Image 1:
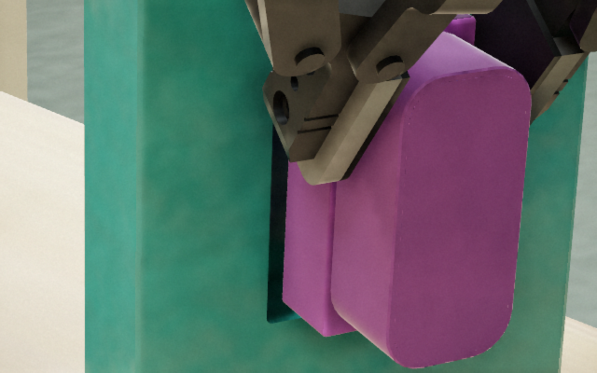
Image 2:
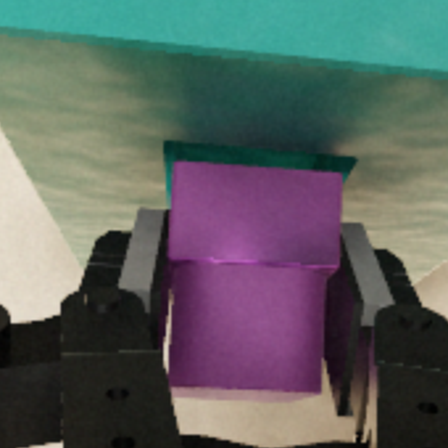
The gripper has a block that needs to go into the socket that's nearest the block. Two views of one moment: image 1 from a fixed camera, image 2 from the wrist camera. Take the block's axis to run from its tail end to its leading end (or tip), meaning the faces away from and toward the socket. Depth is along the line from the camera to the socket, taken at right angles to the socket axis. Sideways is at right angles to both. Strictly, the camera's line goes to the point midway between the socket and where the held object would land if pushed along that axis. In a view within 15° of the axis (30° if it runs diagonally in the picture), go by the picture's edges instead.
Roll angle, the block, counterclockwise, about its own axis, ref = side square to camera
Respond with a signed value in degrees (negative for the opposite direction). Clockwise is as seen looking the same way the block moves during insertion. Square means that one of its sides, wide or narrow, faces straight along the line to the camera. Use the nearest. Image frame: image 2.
-3
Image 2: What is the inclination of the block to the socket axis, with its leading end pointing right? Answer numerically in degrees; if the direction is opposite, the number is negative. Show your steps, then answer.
Leading end at (246, 210)
30 mm back along its center line: (240, 351)
If it were straight, that would be at (238, 350)
The difference has a component of 1.7 px right
At about 4.82 px/mm, that's 1.7 / 4.82 = 0.4 mm
Its tail end leans asin(0.4 / 30) = 1° that way, so its leading end points left
So: -1
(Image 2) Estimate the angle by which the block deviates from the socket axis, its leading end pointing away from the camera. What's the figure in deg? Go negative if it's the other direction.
-1
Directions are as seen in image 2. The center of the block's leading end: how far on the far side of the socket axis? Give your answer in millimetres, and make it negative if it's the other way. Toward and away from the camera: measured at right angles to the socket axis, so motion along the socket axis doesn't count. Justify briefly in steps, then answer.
Image 2: leading end at (246, 210), socket at (248, 202)
Image 1: leading end at (354, 148), socket at (349, 157)
Let g be the gap along the axis, d the offset away from image 2's camera, and s the offset to the right in image 2
s ≈ -0.2 mm
In image 2 it looks 1.8 mm out along the axis: 0.96 g + 0.29 d = 1.8
In image 1 it looks -2.0 mm across the axis (down is positive): 0.76 d - 0.65 s = -2.0
Solving: g = 2.7 mm, d = -2.8 mm
So: -2.8
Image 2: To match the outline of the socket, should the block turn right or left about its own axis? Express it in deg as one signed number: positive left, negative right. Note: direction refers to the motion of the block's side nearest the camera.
0
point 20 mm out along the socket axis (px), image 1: (399, 190)
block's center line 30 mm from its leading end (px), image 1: (433, 203)
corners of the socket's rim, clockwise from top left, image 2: (162, 139), (359, 157), (306, 245), (169, 234)
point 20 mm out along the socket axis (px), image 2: (242, 293)
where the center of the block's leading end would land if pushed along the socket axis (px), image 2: (247, 198)
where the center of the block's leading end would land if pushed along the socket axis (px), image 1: (348, 144)
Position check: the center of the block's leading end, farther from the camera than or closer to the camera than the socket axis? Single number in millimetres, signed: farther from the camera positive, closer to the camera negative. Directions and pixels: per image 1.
-2.0
